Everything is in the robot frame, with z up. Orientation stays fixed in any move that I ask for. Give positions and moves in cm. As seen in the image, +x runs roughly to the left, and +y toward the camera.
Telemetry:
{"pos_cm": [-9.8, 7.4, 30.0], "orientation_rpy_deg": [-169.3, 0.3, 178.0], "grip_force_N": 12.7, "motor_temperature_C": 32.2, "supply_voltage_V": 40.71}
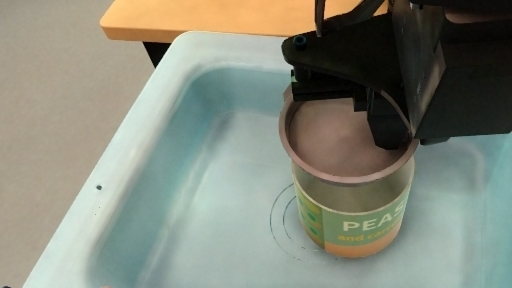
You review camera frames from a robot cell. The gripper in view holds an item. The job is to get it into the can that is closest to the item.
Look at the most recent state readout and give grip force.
12.7 N
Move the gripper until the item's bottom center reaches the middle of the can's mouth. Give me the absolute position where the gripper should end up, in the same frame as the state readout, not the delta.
[-10.0, 7.8, 28.3]
